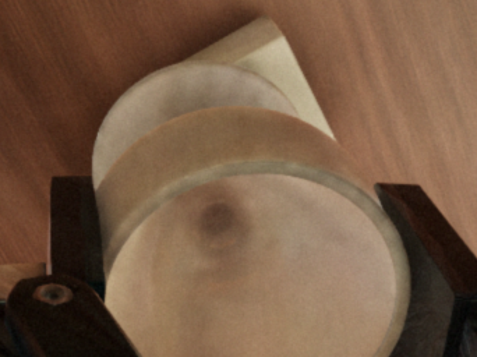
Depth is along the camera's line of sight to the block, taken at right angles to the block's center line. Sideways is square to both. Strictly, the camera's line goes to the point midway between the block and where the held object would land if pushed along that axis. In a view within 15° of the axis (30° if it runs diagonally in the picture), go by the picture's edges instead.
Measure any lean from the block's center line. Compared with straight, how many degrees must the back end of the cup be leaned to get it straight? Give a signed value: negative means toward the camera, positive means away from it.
+4°
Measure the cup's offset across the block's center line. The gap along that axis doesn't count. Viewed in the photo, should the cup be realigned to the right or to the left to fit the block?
Right
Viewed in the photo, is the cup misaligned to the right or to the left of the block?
Left
